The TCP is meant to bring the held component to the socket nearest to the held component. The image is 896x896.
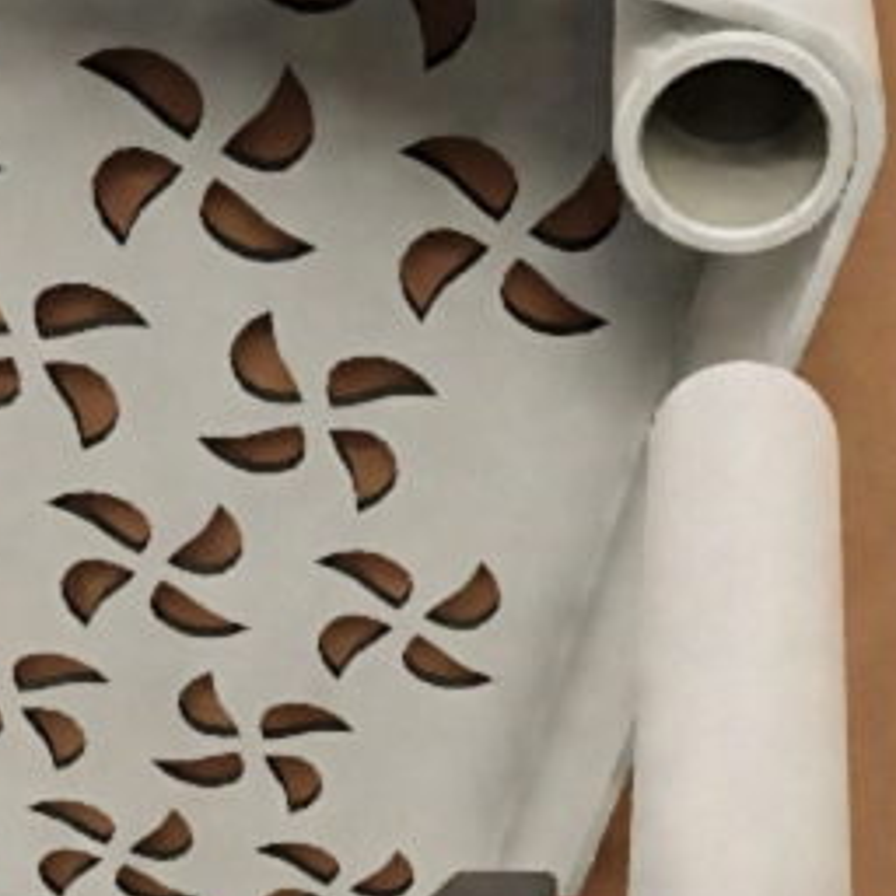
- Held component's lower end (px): [743, 446]
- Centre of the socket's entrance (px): [735, 151]
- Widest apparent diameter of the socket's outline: 188 px
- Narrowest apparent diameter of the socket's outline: 168 px
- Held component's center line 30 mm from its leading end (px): [740, 761]
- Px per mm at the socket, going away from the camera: 13.8
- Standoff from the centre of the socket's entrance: 20.4 mm
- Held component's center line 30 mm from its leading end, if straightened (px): [750, 817]
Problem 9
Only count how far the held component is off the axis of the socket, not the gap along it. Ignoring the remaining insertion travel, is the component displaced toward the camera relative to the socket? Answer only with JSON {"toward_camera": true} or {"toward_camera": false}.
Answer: {"toward_camera": false}
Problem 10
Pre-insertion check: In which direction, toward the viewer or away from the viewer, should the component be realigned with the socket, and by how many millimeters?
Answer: Toward the viewer, 5.8 mm
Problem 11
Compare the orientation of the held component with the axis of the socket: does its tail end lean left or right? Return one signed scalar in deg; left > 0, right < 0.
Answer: 1
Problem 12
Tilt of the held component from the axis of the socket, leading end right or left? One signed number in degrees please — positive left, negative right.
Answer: -1
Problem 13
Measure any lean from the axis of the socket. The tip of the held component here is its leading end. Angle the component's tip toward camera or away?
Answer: toward
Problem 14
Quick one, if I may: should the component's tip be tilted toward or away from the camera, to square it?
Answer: Toward
